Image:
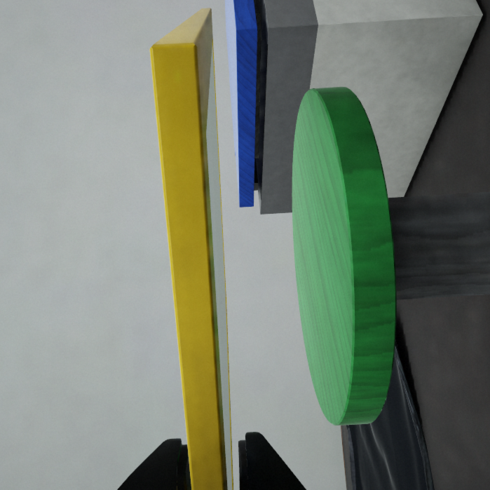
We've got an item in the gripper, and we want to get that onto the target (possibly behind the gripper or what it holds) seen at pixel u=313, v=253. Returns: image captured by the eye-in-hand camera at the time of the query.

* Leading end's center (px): (222, 264)
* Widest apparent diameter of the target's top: 338 px
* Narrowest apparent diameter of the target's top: 55 px
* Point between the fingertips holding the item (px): (217, 450)
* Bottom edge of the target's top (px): (325, 419)
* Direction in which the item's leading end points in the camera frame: [1.00, -0.05, -0.01]
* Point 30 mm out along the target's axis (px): (180, 261)
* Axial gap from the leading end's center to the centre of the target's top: 20.6 mm
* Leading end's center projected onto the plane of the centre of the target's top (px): (314, 259)

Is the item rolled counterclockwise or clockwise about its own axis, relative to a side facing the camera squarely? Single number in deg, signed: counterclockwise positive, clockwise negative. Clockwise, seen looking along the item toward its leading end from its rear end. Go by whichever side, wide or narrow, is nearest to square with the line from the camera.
-27
